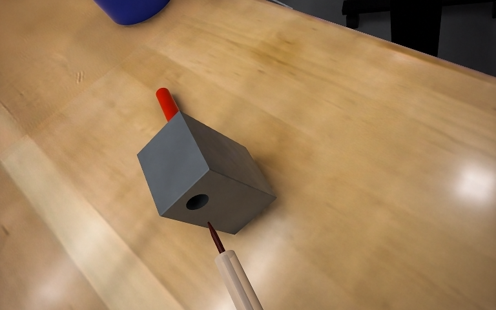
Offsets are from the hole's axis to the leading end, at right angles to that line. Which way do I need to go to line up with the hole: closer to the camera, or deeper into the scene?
Closer to the camera.
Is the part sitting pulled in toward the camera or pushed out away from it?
Pushed out away from the camera, 1.5 mm.
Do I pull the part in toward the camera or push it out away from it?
Pull it in toward the camera, 1.5 mm.
